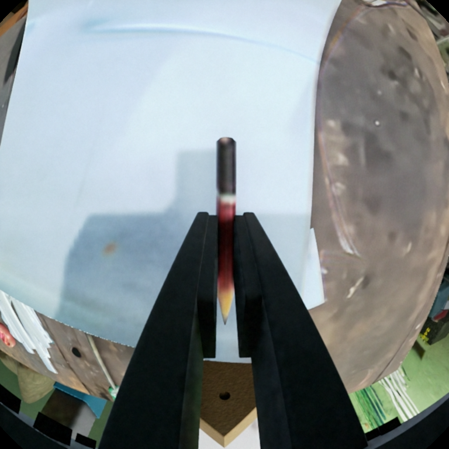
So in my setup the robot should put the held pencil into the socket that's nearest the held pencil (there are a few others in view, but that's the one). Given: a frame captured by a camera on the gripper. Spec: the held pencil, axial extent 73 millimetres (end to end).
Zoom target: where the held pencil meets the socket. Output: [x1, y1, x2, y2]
[110, 190, 350, 430]
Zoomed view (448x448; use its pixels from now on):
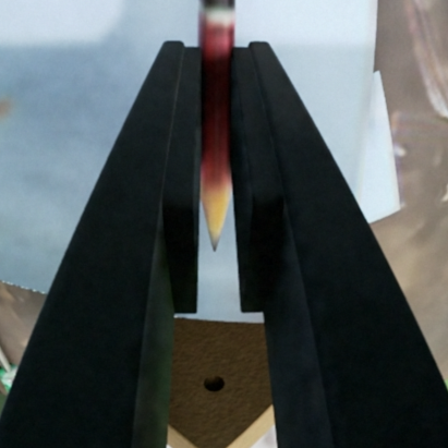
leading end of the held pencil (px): (214, 251)
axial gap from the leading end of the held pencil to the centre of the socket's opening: 63.4 mm
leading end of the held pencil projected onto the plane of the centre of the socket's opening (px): (214, 387)
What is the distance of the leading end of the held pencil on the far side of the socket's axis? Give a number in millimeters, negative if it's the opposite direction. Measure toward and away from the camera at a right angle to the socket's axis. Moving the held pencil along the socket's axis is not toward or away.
-1.6
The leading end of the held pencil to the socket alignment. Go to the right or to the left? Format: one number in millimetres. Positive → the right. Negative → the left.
-0.3
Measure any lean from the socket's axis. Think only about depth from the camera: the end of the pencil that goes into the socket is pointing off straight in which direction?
Toward the camera
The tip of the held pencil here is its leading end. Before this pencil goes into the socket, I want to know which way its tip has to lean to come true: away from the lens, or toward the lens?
Away from the lens
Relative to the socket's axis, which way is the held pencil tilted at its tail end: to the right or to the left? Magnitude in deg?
right, 1°
